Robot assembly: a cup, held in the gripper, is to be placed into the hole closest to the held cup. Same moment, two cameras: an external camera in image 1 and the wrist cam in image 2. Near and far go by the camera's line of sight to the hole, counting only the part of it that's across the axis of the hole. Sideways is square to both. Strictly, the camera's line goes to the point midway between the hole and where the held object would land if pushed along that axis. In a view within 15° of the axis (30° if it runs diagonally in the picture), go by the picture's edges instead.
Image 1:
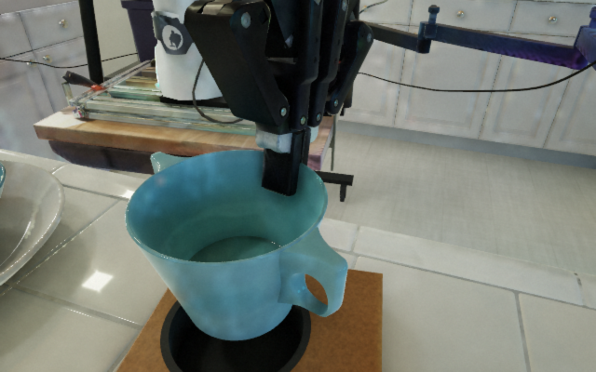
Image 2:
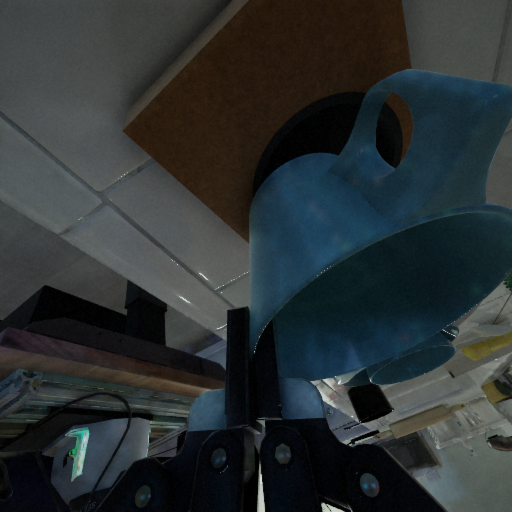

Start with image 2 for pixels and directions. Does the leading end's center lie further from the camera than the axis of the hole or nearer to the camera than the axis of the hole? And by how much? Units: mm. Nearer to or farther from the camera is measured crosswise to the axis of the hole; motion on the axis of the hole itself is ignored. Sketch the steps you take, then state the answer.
Image 2: leading end at [303, 207], hole at [328, 182]
Image 1: leading end at [241, 297], hole at [237, 323]
Let g be the gap along the axis, d the offset away from image 2's camera, and s the offset to the right in image 2
s ≈ -17.7 mm
In image 2 it looks 0.6 mm out along the axis: 0.66 g + 0.75 d + 0.07 s = 0.6
In image 1 it looks 4.5 mm across the axis (right is positive): -0.95 d - 0.33 s = 4.5
Solving: g = 1.2 mm, d = 1.4 mm
Answer: 1.4 mm further
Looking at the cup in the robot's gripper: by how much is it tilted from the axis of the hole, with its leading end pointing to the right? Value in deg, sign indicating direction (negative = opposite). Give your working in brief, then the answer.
Leading end at [303, 207]
50 mm back along its center line: [350, 275]
If it were straight, that would be at [349, 274]
The difference has a component of 0.1 px to the right
At about 2.51 px/mm, that's 0.1 / 2.51 = 0.0 mm
Its rear end leans asin(0.0 / 50) = 0° that way
Answer: 0
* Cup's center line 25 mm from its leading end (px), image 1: [238, 266]
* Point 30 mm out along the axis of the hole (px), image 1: [232, 285]
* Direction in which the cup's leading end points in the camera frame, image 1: [0.01, 0.84, 0.54]
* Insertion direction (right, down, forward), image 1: [-0.01, 0.84, 0.54]
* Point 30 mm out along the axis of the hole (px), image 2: [358, 215]
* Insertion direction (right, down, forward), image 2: [-0.25, -0.68, 0.69]
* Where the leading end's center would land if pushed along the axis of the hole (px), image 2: [302, 206]
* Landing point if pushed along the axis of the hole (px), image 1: [242, 298]
